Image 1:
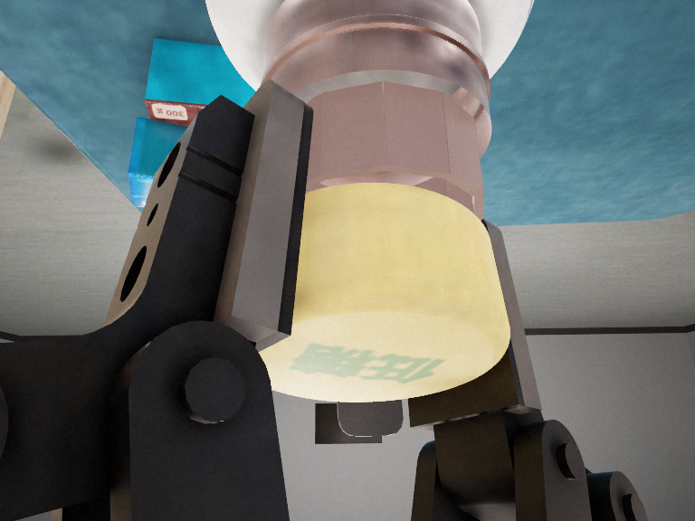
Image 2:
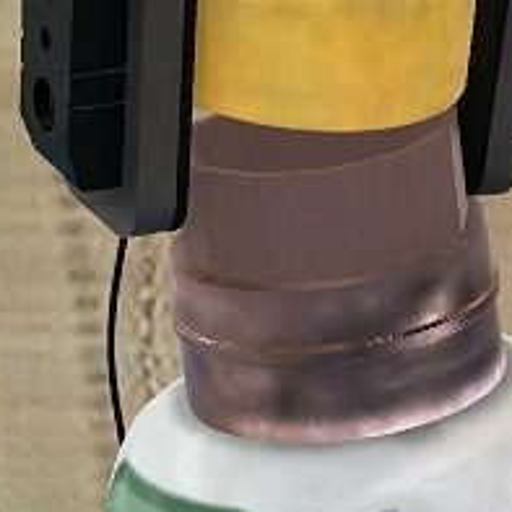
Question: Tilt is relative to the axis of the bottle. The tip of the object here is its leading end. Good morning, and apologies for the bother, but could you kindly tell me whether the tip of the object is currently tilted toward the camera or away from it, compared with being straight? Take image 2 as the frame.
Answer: Away

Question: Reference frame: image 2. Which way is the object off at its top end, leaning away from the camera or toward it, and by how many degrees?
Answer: Toward the camera, 7°

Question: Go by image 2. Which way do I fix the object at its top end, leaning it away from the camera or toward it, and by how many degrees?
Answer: Away from the camera, 7°

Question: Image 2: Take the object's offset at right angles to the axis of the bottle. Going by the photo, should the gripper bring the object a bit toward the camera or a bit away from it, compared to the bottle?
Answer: A bit toward the camera, 3.0 mm.

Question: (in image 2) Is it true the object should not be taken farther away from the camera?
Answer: Yes

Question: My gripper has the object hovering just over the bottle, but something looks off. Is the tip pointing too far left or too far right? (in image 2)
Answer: Too far left.

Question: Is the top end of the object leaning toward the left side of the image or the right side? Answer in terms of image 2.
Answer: Right side

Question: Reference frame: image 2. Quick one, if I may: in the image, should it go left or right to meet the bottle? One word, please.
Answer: right

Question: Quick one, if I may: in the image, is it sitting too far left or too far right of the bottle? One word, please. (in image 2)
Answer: left

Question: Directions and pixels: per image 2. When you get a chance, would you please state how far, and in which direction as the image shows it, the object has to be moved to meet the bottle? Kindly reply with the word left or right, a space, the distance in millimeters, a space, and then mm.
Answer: right 0.8 mm
